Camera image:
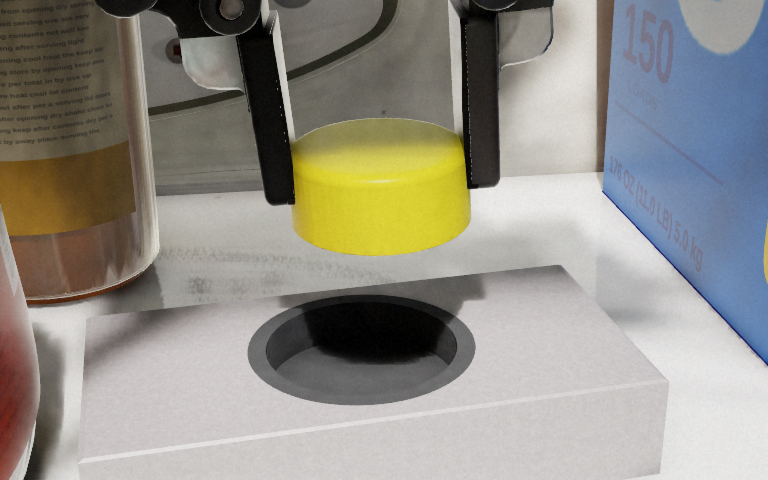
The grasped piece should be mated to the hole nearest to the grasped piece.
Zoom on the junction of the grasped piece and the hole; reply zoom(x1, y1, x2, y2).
zoom(160, 10, 630, 480)
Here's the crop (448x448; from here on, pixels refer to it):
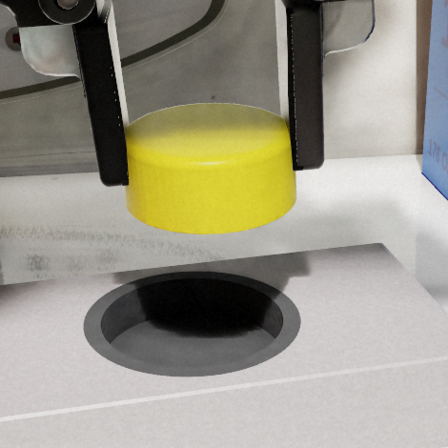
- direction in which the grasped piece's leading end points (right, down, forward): [0.03, 0.90, 0.43]
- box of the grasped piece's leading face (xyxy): [125, 165, 296, 235]
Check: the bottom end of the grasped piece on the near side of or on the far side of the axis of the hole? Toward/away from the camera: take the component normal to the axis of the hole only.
far side
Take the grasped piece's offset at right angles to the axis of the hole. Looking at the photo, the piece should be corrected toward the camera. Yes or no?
Yes
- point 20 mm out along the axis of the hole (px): x=190, y=243
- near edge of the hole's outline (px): x=192, y=367
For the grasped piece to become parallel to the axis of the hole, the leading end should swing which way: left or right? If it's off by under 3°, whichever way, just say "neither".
neither
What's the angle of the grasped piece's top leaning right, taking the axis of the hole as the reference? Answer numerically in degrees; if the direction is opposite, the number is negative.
-1
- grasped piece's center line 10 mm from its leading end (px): x=209, y=157
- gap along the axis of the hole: 30 mm
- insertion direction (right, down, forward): [0.01, 0.92, 0.39]
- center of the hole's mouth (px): x=192, y=319
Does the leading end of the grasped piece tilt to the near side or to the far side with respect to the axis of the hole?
far side
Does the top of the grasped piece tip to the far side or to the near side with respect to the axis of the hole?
near side
